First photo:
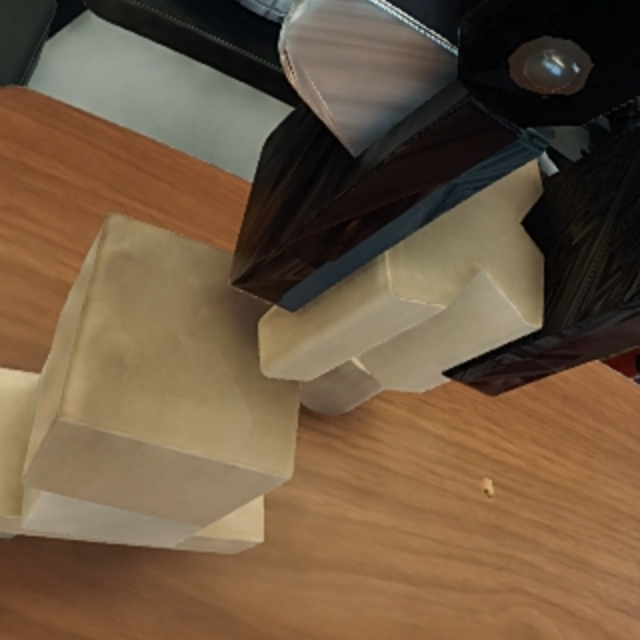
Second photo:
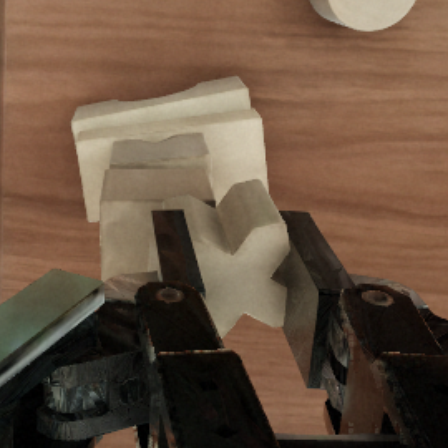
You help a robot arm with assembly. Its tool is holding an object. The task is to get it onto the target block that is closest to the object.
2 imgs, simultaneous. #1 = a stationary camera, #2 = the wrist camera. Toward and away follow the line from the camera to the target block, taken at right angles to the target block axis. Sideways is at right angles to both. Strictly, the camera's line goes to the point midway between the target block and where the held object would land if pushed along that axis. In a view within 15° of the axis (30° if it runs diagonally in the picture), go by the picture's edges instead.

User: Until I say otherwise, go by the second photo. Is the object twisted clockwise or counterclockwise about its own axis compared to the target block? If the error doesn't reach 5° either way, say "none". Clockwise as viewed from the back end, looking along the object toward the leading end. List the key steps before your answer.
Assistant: Across its leading end, its midline runs from (172, 244) to (269, 222)
Matched to the target block, that would run from (170, 234) to (270, 232)
So it's rolled about 13° counterclockwise
Answer: Counterclockwise
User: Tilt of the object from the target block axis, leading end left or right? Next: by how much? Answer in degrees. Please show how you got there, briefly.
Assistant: Leading end at (220, 233)
20 mm back along its center line: (234, 273)
If it were straight, that would be at (230, 266)
The difference has a component of 3.4 px right
At about 4.77 px/mm, that's 3.4 / 4.77 = 0.7 mm
Its back end leans asin(0.7 / 20) = 2° that way, so its leading end points left
Answer: Left, 2°
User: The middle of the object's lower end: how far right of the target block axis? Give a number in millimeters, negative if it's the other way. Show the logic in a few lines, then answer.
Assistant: Leading end at (220, 233), target block at (157, 254)
Gap along the axis ≈ 7.2 mm
Pushed straight on, it lands at (217, 223)
Its miss has a component of 64.1 px right
Scale that way ≈ 4.03 px/mm
Offset = 64.1 / 4.03 = 15.9 mm
Answer: 15.9
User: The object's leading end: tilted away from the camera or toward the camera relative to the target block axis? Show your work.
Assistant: If it were straight, the object would be seen about 21° from end-on
It's seen about 26° from end-on
Its back end leans 26 - 21 = 5° away from the camera, so its leading end points toward the camera
Answer: Toward
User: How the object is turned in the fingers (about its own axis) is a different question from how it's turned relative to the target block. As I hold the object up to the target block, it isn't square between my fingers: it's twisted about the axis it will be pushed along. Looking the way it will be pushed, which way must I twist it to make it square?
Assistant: Clockwise
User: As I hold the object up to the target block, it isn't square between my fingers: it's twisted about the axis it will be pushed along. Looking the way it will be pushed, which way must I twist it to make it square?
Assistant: Clockwise
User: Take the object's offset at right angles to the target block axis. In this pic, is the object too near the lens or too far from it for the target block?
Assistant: Too near
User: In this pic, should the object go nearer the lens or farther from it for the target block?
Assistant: Farther
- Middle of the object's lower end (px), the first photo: (339, 294)
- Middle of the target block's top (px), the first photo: (198, 339)
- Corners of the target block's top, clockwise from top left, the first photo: (109, 207), (315, 279), (295, 481), (54, 419)
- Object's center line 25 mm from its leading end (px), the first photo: (474, 207)
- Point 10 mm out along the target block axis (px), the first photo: (230, 302)
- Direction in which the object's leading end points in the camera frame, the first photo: [-0.55, 0.18, 0.82]
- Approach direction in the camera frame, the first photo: [-0.51, 0.26, 0.82]
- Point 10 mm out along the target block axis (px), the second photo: (158, 270)
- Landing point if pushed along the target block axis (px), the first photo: (312, 318)
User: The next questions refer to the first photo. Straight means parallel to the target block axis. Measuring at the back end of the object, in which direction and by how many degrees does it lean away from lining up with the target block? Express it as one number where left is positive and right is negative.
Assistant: -5°
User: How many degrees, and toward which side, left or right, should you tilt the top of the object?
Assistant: 5 degrees, left
